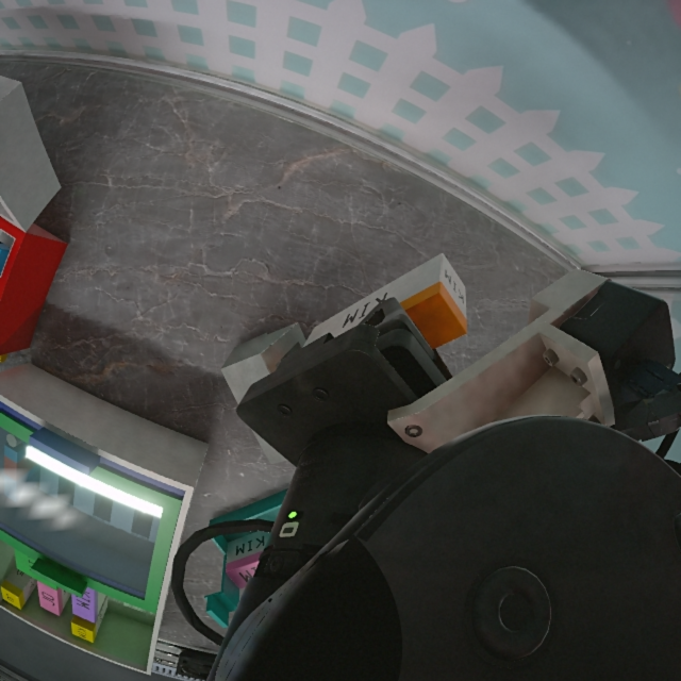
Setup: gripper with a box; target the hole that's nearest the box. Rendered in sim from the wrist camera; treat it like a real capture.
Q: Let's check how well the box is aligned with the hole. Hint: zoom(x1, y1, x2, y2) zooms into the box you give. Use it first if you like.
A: zoom(240, 210, 520, 490)
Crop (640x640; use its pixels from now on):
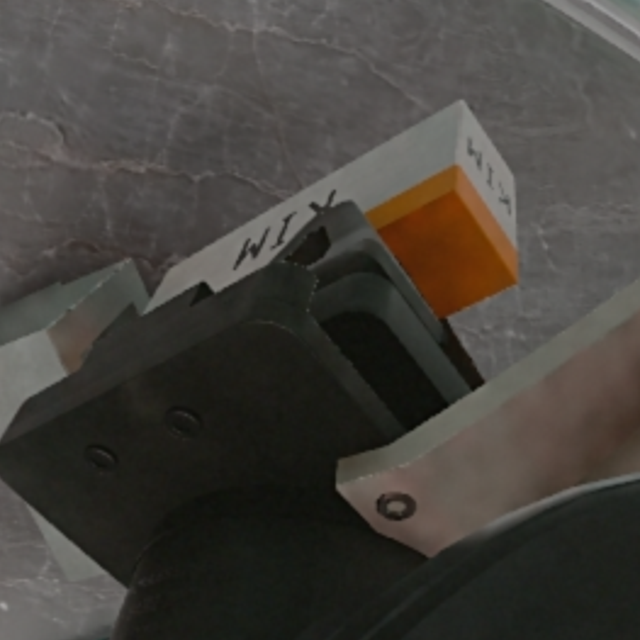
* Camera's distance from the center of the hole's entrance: 26.5 cm
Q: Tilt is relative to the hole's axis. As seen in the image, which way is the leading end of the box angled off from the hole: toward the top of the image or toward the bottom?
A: bottom
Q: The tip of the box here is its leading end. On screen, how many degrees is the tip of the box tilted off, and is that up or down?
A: 5°, down
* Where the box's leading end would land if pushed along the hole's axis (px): [138, 359]
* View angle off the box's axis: 51 degrees
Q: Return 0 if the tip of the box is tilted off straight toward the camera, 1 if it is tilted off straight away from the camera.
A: 1
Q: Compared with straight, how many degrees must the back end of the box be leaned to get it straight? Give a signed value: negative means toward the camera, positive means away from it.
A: +21°
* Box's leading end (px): [170, 348]
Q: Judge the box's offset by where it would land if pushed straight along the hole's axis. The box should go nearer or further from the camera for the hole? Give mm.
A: Nearer, 11.0 mm.
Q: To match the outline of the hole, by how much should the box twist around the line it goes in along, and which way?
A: Clockwise, 15°.
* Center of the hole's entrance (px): [130, 372]
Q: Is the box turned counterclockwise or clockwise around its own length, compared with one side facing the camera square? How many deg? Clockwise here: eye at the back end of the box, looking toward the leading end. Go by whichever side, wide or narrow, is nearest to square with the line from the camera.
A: Counterclockwise, 24 degrees
